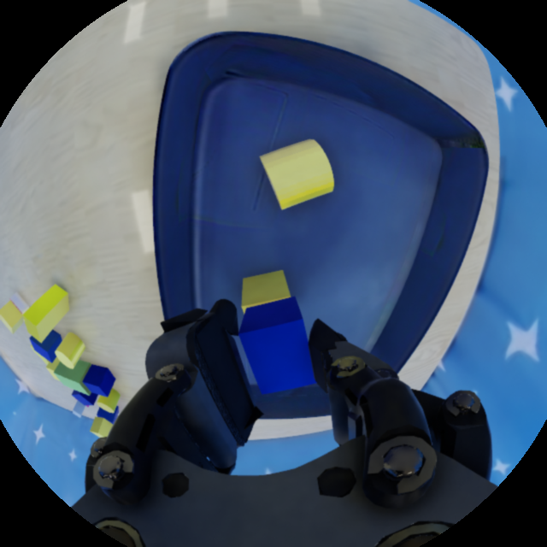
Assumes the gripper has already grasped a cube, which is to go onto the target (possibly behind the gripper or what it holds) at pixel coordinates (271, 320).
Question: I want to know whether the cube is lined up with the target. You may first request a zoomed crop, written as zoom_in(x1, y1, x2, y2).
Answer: zoom_in(220, 270, 350, 400)
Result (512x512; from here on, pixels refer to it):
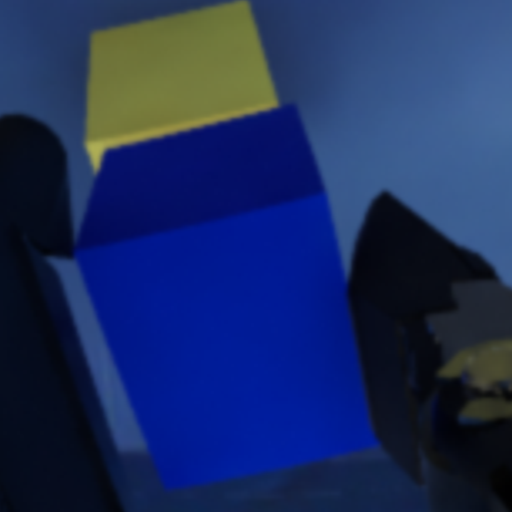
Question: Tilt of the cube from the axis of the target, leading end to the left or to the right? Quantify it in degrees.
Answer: 2° right
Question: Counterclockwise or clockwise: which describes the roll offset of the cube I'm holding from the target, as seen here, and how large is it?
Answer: Counterclockwise, 2°.
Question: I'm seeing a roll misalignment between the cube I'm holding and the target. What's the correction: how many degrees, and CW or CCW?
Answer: 2° CW
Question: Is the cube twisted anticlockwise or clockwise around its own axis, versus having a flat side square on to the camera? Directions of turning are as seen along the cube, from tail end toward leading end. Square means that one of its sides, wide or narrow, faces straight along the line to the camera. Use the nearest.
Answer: Anticlockwise
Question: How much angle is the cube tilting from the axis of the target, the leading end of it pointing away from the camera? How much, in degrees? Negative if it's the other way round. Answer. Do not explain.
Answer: 16
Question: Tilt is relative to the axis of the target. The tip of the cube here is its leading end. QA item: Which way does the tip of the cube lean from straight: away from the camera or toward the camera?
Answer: The tip leans 16° away from the camera.
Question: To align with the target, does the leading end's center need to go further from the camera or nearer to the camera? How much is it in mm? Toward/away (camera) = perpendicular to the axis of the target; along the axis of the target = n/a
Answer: 2 mm nearer
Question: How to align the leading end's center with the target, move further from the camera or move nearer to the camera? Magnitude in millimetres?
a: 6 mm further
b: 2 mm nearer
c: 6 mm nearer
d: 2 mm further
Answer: b
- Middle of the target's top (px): [202, 199]
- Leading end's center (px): [230, 239]
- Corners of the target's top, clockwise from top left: [84, 143], [279, 101], [306, 247], [135, 281]
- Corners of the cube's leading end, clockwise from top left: [104, 149], [295, 102], [345, 316], [172, 356]
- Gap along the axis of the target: 7 mm
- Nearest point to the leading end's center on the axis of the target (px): [205, 229]
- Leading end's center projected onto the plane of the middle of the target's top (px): [226, 209]
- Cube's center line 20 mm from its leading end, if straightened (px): [246, 346]
